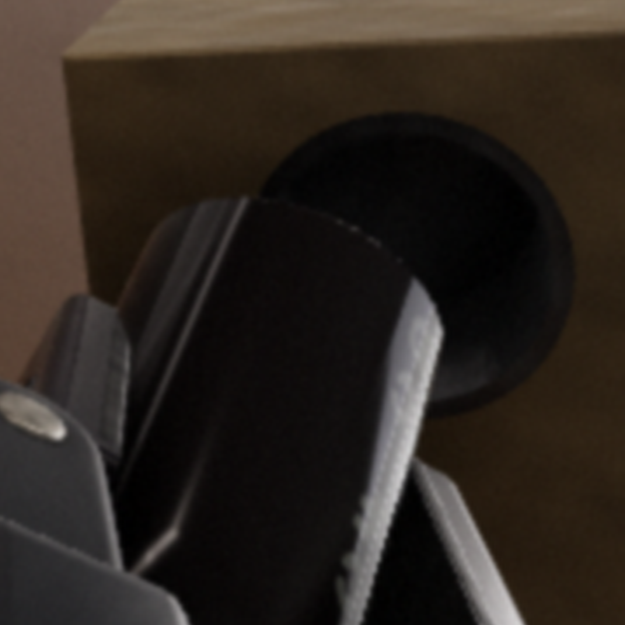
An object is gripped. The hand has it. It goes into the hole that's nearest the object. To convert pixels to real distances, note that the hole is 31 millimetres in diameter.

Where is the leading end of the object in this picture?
(291, 299)
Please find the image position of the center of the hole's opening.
(405, 270)
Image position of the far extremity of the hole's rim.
(379, 398)
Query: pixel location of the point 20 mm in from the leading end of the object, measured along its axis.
(225, 474)
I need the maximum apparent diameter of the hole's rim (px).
293 px
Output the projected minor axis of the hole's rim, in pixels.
267 px
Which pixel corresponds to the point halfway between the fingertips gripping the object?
(208, 478)
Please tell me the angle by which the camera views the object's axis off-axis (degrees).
54.5 degrees
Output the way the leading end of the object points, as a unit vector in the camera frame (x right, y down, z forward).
[0.34, -0.63, 0.70]
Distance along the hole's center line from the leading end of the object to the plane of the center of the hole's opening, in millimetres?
15.0 mm
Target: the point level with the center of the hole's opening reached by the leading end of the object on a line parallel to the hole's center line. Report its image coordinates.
(308, 240)
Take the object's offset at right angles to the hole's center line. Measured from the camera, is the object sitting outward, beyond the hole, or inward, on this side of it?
Inward
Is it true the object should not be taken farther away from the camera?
No
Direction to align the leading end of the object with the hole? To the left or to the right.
Right
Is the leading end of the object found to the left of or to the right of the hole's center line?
Left
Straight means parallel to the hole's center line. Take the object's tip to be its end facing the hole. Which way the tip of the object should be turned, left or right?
It should be turned to the left.
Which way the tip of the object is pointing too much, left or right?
It points too much to the right.
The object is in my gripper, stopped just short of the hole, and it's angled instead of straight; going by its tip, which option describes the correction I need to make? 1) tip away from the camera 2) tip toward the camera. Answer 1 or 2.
1
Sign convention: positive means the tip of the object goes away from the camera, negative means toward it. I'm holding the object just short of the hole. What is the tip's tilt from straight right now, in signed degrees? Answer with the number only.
-28.5
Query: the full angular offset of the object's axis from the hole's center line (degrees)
29.2 degrees
